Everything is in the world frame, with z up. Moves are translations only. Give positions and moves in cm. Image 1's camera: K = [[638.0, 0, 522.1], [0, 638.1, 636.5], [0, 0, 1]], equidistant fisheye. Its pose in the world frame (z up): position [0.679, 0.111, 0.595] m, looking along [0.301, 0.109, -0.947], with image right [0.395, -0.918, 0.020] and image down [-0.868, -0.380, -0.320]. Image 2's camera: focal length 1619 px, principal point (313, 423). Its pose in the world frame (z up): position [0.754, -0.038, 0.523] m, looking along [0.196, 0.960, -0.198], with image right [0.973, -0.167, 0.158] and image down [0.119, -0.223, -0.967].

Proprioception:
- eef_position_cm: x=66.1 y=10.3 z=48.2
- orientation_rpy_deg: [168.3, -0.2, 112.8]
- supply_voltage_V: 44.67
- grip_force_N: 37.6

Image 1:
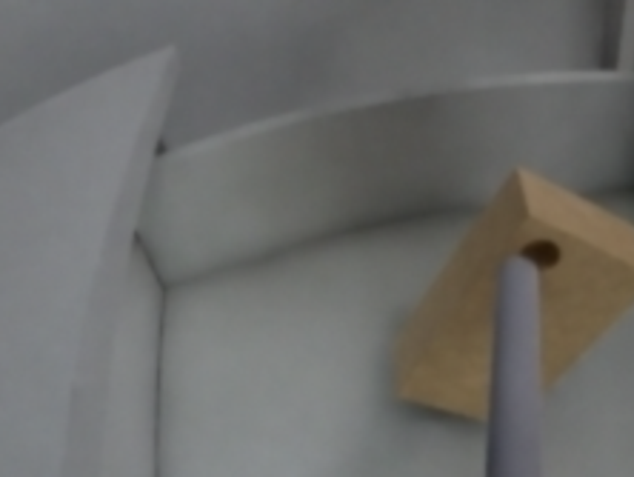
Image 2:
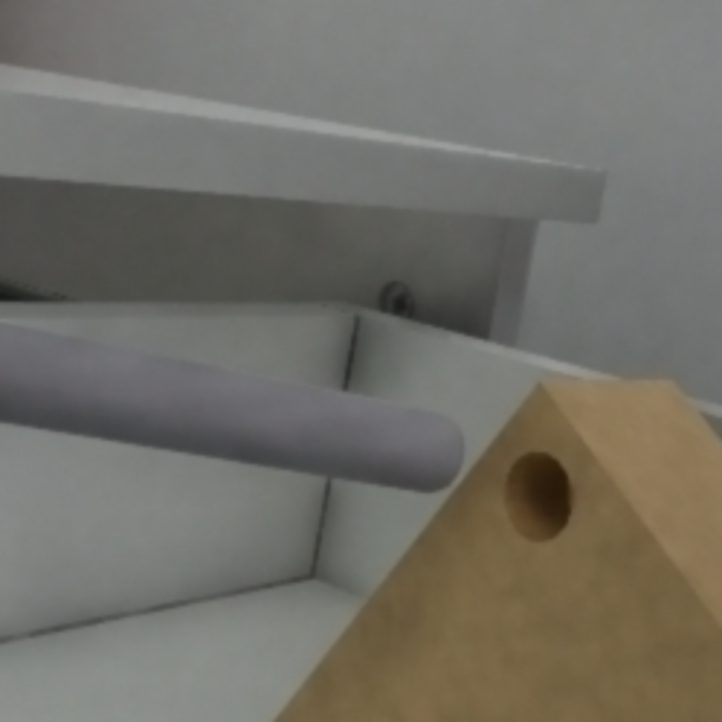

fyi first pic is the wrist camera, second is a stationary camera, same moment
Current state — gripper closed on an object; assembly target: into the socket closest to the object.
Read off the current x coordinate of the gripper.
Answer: 66.1 cm
